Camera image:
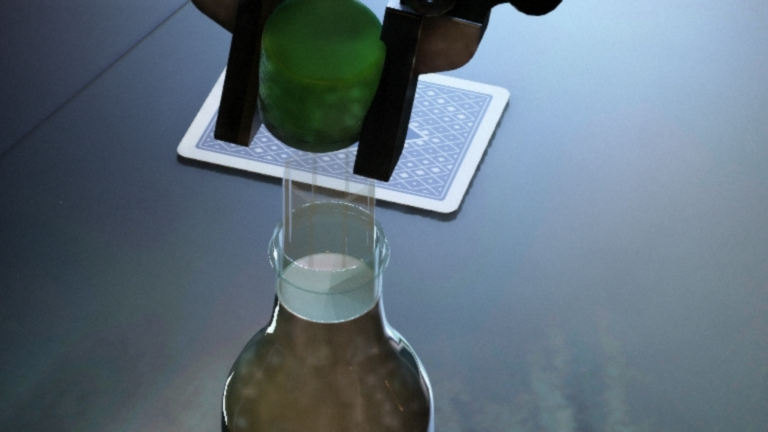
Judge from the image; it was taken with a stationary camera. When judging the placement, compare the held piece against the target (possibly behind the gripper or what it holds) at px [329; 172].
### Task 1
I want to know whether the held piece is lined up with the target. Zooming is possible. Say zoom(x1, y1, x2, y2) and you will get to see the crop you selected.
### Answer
zoom(180, 0, 520, 340)
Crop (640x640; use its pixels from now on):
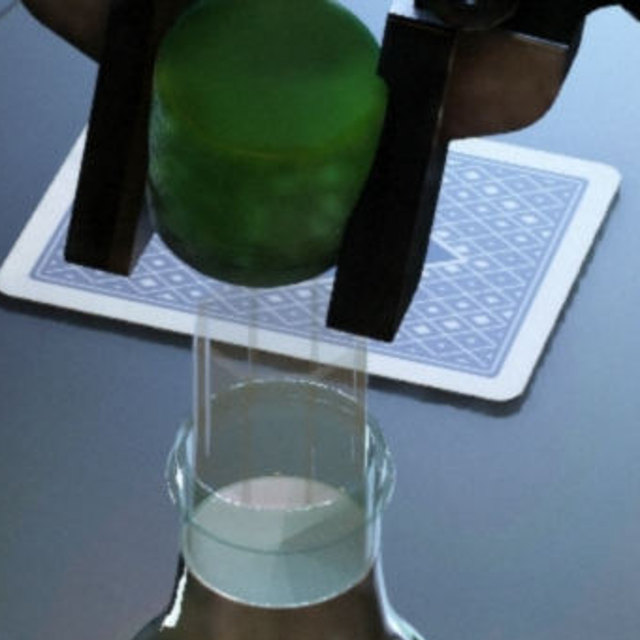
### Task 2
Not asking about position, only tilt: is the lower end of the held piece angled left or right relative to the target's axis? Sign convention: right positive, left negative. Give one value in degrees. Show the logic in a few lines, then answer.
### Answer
Lower end at (257, 197)
20 mm back along its center line: (270, 85)
If it were straight, that would be at (257, 50)
The difference has a component of 13.4 px right
At about 9.37 px/mm, that's 13.4 / 9.37 = 1.4 mm
Its back end leans asin(1.4 / 20) = 4° that way, so its lower end points left
Answer: -4
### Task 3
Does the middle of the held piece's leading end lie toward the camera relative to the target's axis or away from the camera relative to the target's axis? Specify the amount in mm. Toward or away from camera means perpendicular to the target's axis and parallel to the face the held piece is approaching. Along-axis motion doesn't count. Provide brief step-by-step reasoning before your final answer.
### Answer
Lower end at (257, 197), target at (282, 324)
Gap along the axis ≈ 14.8 mm
Pushed straight on, it lands at (258, 301)
Its miss has a component of 23.5 px away from the camera
Scale that way ≈ 5.74 px/mm
Offset = 23.5 / 5.74 = 4.1 mm
Answer: Away, 4.1 mm
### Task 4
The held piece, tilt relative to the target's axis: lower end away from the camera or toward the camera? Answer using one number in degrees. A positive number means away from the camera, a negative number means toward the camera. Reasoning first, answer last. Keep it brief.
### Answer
Lower end at (257, 197)
20 mm back along its center line: (270, 85)
If it were straight, that would be at (257, 50)
The difference has a component of 29.2 px toward the camera
At about 5.64 px/mm, that's 29.2 / 5.64 = 5.2 mm
Its back end leans asin(5.2 / 20) = 15° that way, so its lower end points away from the camera
Answer: 15
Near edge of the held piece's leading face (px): (255, 289)
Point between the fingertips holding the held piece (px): (243, 274)
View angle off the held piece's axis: 37°
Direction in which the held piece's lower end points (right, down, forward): [-0.09, 0.56, 0.82]
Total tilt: 16°
